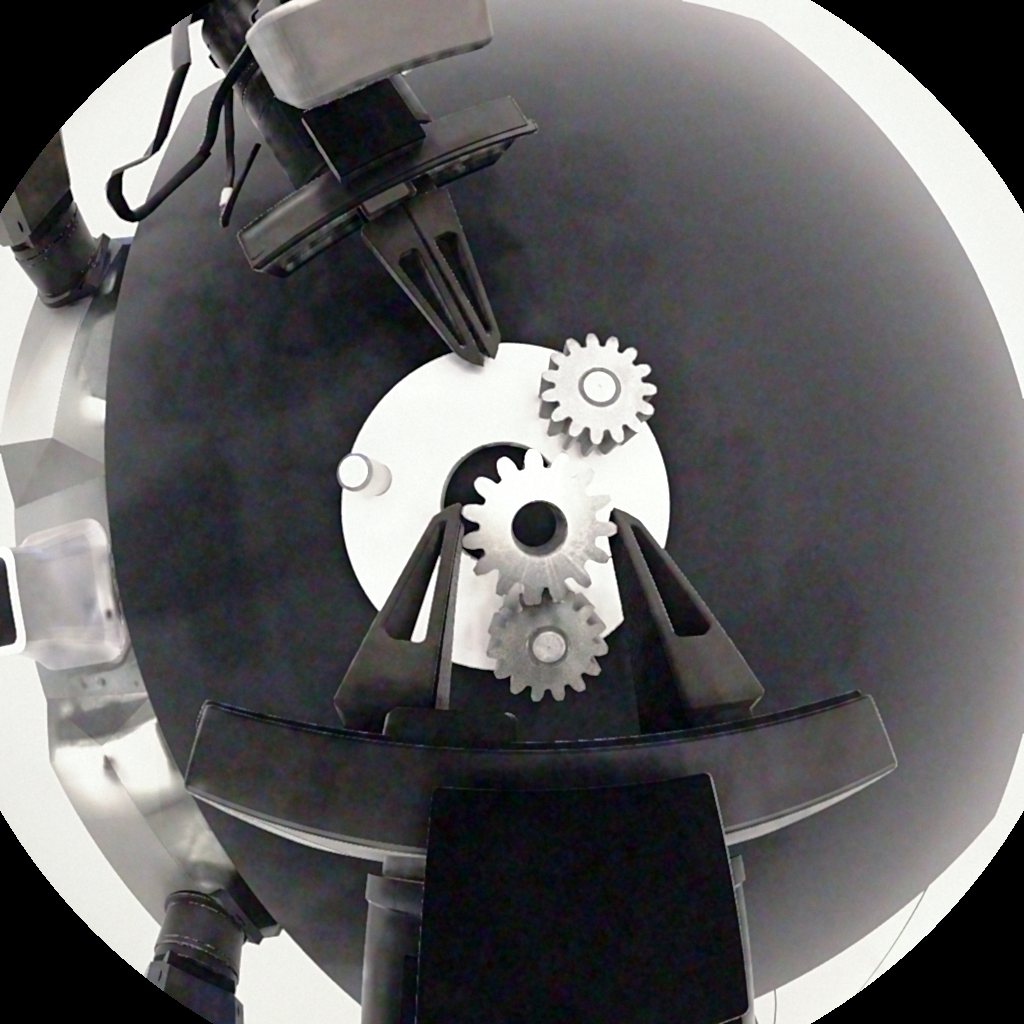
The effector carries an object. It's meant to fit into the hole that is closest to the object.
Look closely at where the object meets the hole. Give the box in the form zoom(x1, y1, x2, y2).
zoom(370, 410, 650, 690)
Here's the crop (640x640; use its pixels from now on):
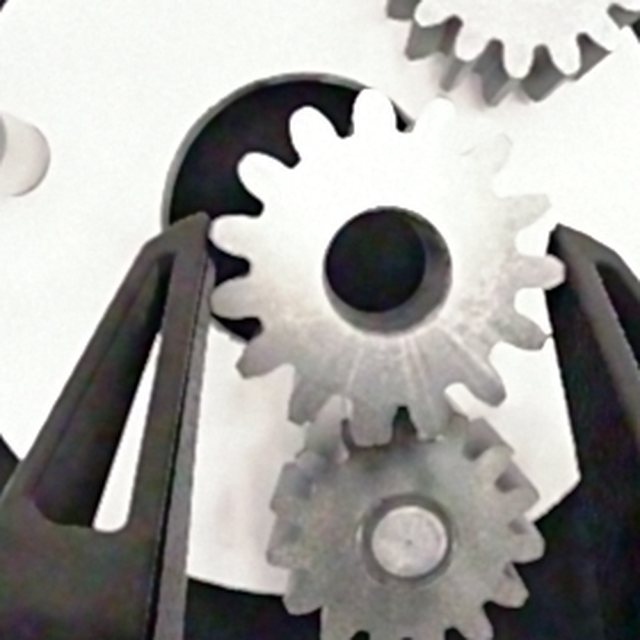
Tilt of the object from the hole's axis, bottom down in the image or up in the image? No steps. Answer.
up
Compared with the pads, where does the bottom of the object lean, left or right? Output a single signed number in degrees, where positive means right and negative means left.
0
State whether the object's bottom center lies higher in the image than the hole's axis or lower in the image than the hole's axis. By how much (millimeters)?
lower, 8 mm
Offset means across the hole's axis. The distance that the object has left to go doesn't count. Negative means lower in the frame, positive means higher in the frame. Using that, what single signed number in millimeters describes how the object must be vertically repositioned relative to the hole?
+8 mm
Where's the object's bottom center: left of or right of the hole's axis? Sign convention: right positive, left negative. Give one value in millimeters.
12
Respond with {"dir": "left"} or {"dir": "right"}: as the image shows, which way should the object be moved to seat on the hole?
{"dir": "left"}
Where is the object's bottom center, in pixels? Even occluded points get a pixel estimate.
(374, 261)
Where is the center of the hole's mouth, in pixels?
(302, 213)
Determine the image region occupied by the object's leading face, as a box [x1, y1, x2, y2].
[229, 115, 518, 404]
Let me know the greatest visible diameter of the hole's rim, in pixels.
288 px
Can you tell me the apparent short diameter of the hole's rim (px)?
284 px
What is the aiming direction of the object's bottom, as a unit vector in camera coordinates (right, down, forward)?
[-0.01, -0.01, 1.00]
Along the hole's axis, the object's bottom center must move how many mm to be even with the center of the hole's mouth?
Hard to tell when looking along the axis: roughly 23 to 40 mm. A side view would help.
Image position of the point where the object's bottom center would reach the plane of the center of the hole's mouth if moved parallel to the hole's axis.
(369, 262)
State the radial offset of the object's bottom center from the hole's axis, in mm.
14 mm
